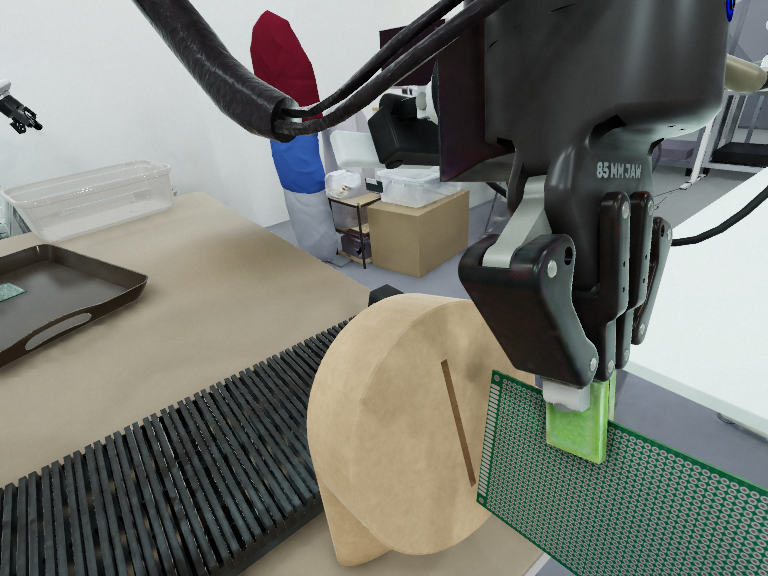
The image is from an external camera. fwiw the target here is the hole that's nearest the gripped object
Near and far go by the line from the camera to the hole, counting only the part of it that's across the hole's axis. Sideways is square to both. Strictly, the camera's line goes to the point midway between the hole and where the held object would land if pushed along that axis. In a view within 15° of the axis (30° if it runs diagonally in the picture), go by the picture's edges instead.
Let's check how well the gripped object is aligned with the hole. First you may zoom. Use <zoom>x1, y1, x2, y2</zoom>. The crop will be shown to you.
<zoom>380, 206, 750, 576</zoom>
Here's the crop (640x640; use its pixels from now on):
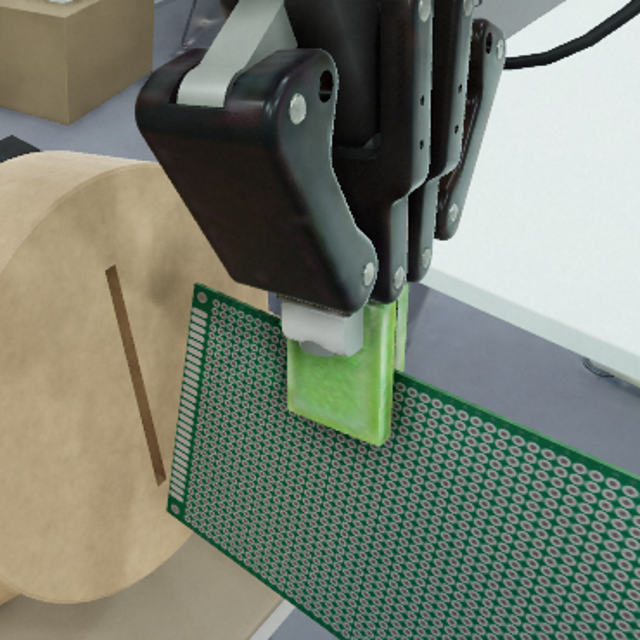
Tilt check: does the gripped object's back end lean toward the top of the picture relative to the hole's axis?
No
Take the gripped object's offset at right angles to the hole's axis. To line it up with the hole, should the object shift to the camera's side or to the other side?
the other side
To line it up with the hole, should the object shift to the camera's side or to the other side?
the other side
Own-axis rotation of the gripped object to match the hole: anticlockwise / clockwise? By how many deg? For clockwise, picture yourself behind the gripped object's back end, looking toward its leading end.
Anticlockwise, 12.7 degrees
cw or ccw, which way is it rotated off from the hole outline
cw
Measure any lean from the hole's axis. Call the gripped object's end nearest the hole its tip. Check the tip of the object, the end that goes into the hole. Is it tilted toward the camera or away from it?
Toward the camera
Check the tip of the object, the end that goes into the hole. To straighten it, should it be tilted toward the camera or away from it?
Away from it
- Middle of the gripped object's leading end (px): x=181, y=402
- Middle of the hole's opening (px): x=137, y=380
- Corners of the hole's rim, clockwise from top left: x=104, y=270, x=115, y=264, x=166, y=479, x=157, y=487
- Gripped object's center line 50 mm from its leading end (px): x=347, y=501
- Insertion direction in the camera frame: [-0.57, -0.07, 0.82]
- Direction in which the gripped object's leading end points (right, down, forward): [-0.66, -0.23, 0.71]
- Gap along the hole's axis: 19.7 mm
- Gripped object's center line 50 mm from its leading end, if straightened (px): x=339, y=479
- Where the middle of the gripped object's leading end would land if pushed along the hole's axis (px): x=134, y=379
